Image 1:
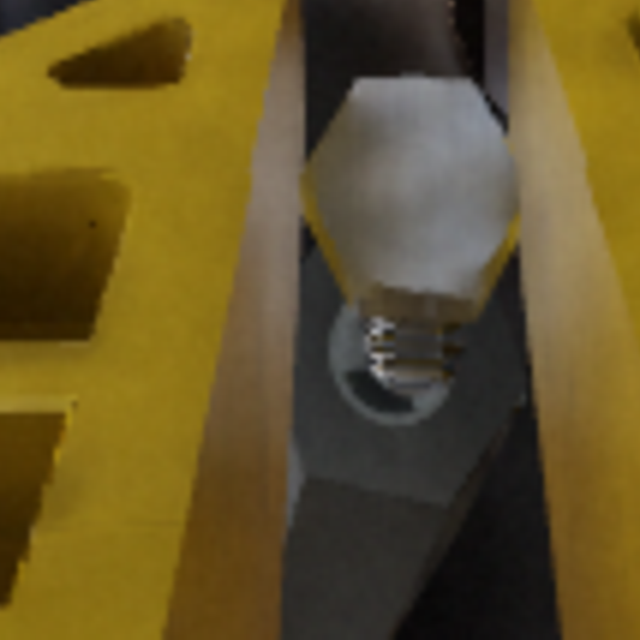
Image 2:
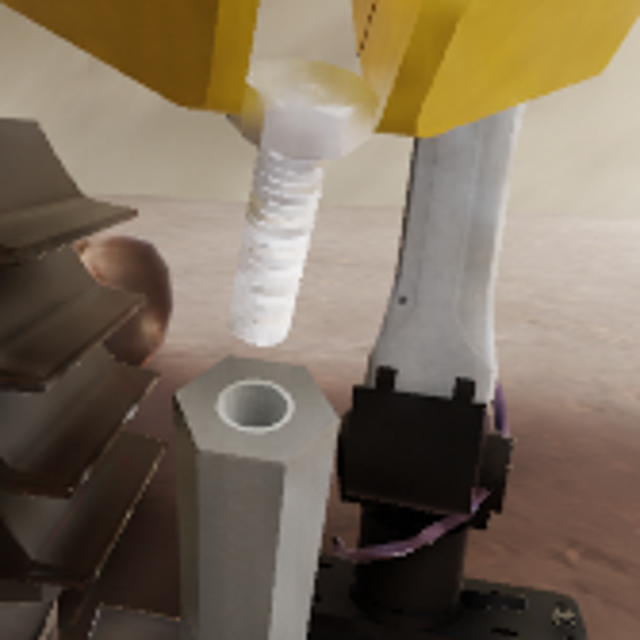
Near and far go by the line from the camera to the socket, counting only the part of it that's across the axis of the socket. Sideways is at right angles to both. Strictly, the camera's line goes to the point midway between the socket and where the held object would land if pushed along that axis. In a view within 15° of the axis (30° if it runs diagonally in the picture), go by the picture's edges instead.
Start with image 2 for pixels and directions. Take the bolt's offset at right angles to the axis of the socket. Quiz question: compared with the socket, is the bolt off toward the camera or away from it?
Away from it

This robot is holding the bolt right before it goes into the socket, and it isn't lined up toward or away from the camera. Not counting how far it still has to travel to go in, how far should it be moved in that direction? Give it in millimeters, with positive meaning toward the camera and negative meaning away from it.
+1.9 mm

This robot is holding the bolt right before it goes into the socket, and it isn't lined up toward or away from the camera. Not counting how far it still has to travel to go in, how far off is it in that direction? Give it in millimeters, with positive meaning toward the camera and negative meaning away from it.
-1.9 mm

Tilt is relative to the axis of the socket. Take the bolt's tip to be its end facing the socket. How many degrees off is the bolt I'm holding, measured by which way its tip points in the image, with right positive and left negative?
-6.7°

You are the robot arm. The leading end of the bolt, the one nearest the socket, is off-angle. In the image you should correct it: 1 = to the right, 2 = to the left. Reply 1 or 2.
1

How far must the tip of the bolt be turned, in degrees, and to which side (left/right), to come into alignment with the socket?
6.7 degrees, right
